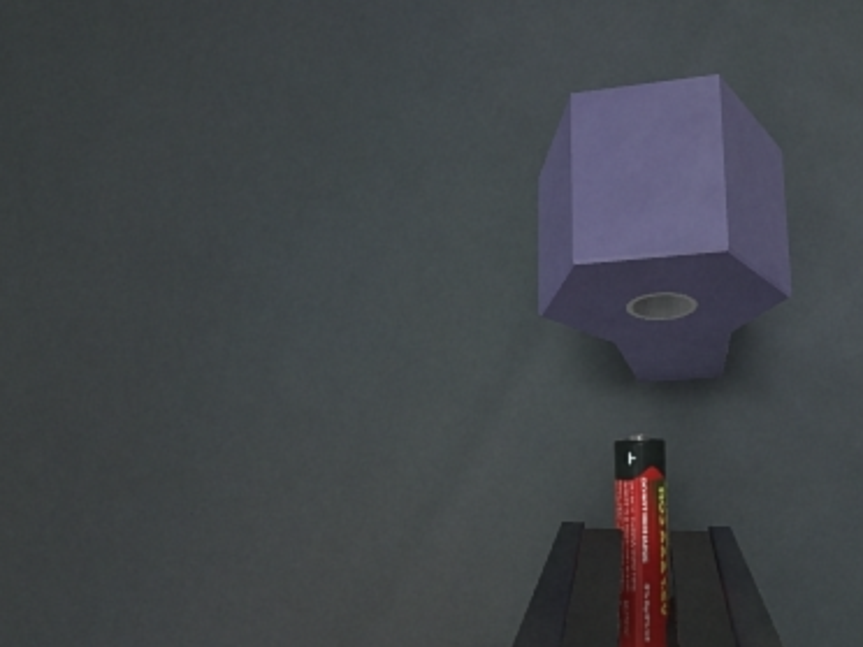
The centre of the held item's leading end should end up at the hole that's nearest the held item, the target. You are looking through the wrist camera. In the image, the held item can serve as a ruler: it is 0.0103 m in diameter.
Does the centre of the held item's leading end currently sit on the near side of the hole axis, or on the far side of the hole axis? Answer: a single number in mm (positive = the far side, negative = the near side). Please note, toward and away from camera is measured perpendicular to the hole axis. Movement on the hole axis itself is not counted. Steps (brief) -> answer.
Leading end at (639, 434), hole at (661, 307)
Gap along the axis ≈ 23.7 mm
Pushed straight in, it lands at (636, 319)
Its miss has a component of 11.3 px to the far side
Scale that way ≈ 1.85 px/mm
Offset = 11.3 / 1.85 = 6.1 mm
Answer: 6.1
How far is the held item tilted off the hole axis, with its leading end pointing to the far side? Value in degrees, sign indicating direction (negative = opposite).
-10
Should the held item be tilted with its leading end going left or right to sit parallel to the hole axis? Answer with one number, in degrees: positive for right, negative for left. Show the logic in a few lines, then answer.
Leading end at (639, 434)
30 mm back along its center line: (642, 585)
If it were straight, that would be at (643, 590)
The difference has a component of 1.7 px left
At about 5.16 px/mm, that's 1.7 / 5.16 = 0.3 mm
Its rear end leans asin(0.3 / 30) = 1° that way, so its leading end points right
Answer: -1
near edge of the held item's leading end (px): (638, 434)
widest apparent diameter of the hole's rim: 60 px
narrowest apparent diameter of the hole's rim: 23 px
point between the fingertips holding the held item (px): (644, 579)
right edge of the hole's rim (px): (691, 306)
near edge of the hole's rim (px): (662, 295)
